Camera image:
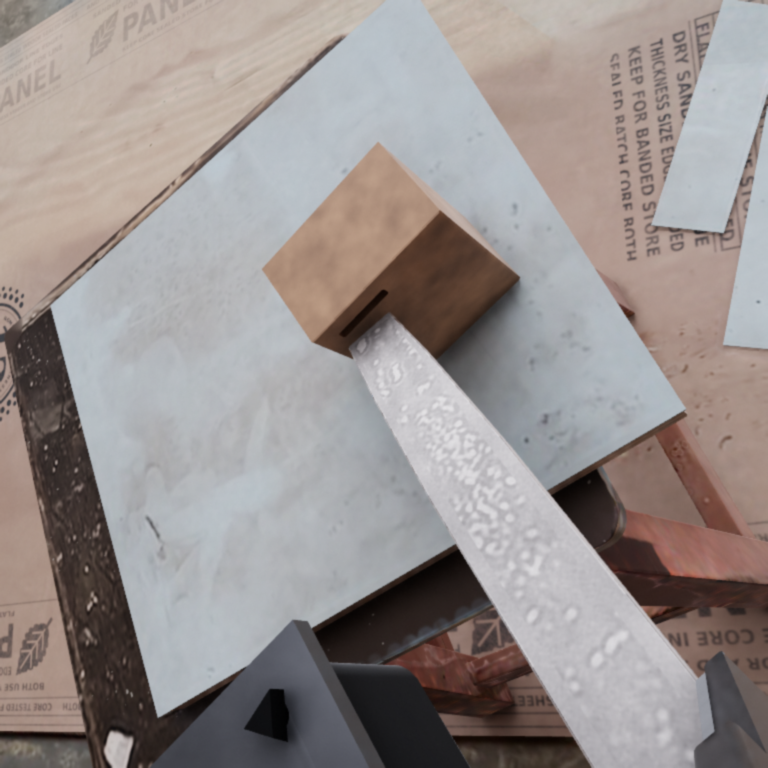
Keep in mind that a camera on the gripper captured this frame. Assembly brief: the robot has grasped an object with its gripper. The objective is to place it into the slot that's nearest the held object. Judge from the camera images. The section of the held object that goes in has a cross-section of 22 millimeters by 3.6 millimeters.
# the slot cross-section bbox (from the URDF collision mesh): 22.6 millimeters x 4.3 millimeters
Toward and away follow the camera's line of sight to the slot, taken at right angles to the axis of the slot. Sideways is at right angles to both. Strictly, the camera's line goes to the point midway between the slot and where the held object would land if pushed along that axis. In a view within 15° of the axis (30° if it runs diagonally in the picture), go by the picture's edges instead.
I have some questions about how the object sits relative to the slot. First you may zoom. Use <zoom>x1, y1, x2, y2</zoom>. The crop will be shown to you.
<zoom>260, 280, 500, 520</zoom>
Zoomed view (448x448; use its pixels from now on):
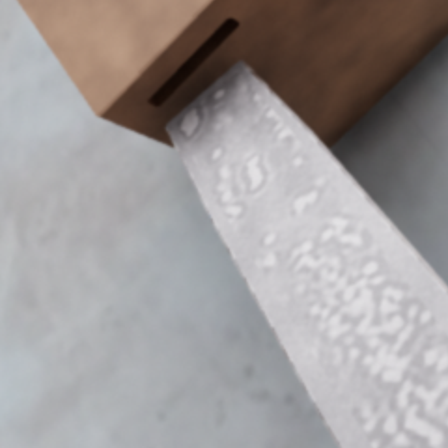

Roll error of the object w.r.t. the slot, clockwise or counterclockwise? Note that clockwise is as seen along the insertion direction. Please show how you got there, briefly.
Across its leading end, its midline runs from (168, 131) to (246, 62)
Matched to the slot, that would run from (173, 135) to (240, 58)
So it's rolled about 9° clockwise
Answer: Clockwise

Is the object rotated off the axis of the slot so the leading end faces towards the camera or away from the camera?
Away

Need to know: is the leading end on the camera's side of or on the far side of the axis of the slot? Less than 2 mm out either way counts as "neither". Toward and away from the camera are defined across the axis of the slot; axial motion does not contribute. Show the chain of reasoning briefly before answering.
Leading end at (206, 97), slot at (193, 63)
Gap along the axis ≈ 3.3 mm
Pushed straight in, it lands at (198, 85)
Its miss has a component of 21.1 px away from the camera
Scale that way ≈ 2.93 px/mm
Offset = 21.1 / 2.93 = 7.2 mm
Answer: Far side

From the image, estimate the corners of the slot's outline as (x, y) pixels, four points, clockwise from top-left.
(229, 16), (241, 23), (158, 107), (145, 102)

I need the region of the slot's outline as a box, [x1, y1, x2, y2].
[145, 16, 241, 107]

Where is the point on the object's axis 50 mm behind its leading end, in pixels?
(313, 246)

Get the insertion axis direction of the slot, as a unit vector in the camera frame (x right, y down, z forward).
[-0.51, -0.71, 0.48]

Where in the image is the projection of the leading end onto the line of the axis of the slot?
(202, 74)

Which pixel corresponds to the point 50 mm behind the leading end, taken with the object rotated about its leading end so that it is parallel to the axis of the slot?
(353, 293)
